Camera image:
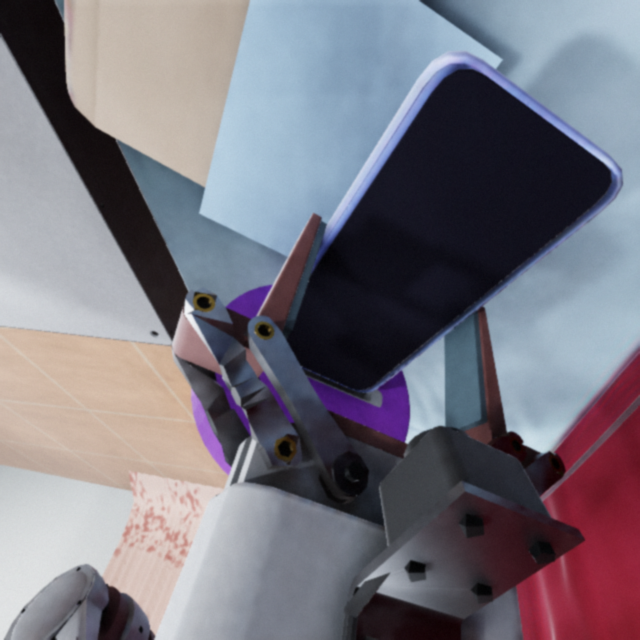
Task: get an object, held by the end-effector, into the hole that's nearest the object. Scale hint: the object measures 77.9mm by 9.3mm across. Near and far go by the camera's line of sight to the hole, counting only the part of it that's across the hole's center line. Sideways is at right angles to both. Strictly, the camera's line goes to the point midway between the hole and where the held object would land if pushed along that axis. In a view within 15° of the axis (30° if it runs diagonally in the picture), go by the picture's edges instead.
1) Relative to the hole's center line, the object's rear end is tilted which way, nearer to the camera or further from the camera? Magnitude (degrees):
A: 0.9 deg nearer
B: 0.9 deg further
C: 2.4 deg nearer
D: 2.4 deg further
D
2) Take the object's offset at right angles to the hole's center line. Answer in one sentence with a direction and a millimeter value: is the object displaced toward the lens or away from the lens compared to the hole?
It is displaced 3.8 mm toward the lens.
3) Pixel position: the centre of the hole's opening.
(317, 372)
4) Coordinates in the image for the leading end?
(313, 368)
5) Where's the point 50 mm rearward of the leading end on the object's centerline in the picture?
(357, 321)
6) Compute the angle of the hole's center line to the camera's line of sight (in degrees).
38.0 deg
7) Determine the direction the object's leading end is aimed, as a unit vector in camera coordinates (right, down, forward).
[-0.45, 0.57, 0.68]
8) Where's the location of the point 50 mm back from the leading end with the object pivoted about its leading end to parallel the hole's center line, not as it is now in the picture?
(355, 324)
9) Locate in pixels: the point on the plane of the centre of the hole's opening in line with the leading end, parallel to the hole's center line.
(310, 372)
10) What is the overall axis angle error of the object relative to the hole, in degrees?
2.5 deg
